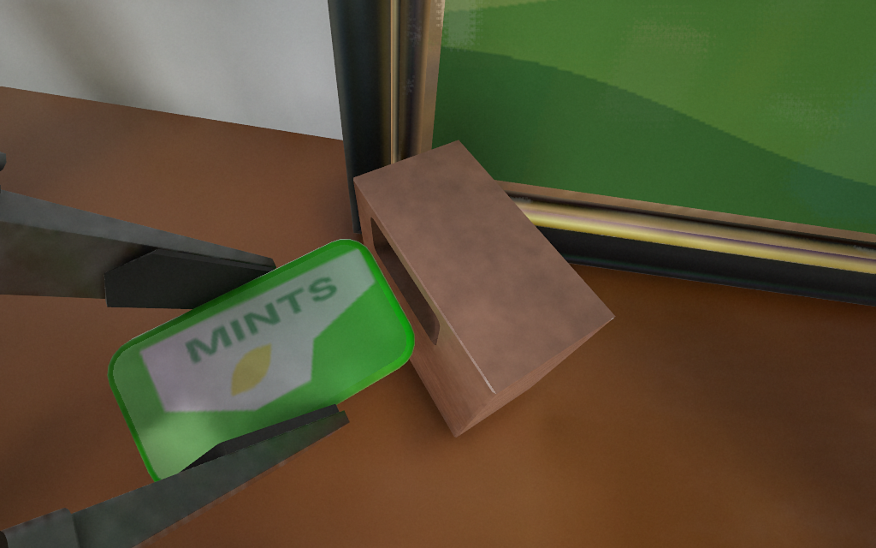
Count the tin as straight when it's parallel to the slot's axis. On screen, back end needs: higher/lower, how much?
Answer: Higher, 2°
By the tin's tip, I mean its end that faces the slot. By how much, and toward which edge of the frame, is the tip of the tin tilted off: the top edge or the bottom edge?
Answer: 2° toward the top edge
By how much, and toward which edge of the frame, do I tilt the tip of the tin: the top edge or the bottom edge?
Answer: 2° toward the bottom edge
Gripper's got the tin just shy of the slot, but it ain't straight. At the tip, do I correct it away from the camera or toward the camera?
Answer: Away
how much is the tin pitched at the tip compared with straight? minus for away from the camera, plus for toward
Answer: +7°
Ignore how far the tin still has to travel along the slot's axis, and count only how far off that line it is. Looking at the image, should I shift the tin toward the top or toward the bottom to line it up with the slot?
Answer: Shift it toward the top of the image.
